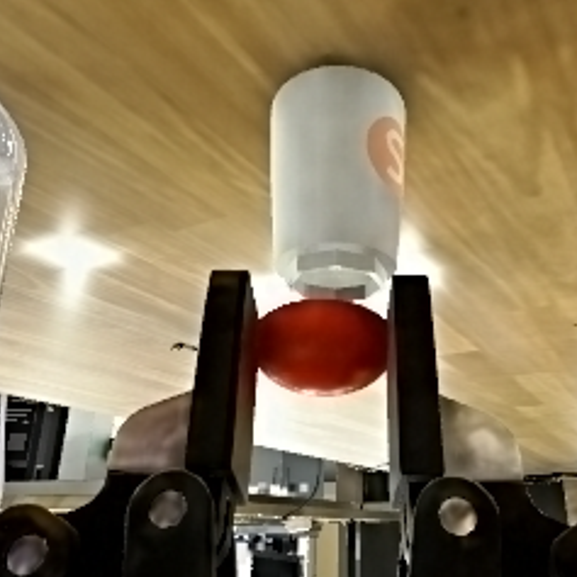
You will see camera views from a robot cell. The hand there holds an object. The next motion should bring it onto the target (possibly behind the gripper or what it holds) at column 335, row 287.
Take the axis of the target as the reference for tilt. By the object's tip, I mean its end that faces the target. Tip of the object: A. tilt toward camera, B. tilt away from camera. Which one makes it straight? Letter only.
A

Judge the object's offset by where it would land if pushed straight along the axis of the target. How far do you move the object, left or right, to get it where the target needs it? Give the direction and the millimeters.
2.5 mm right

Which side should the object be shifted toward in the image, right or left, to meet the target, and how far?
Right, 2.5 mm

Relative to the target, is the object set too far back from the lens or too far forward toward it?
Too far forward toward the lens, 9.0 mm.

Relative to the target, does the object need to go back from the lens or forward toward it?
Back from the lens, 9.0 mm.
